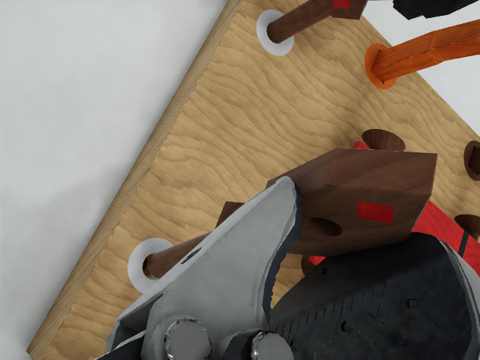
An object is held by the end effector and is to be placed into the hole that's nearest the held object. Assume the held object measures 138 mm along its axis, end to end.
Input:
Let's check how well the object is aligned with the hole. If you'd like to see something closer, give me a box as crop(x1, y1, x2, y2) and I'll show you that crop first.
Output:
crop(120, 210, 220, 310)
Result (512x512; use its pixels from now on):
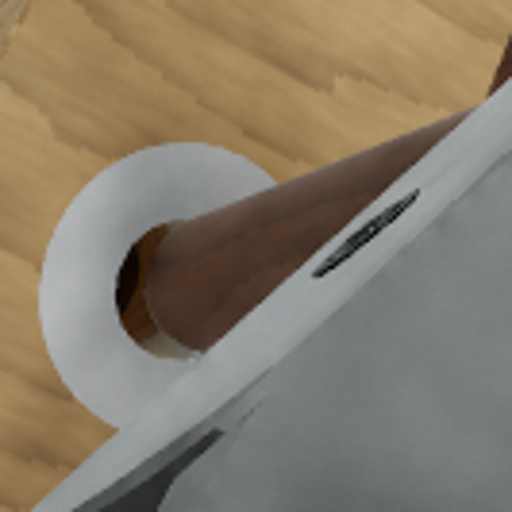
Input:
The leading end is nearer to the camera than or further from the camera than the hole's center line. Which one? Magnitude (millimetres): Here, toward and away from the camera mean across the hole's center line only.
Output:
0 mm
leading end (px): [194, 290]
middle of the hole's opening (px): [181, 289]
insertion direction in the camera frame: [-0.53, 0.08, 0.84]
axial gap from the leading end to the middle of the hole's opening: 2 mm
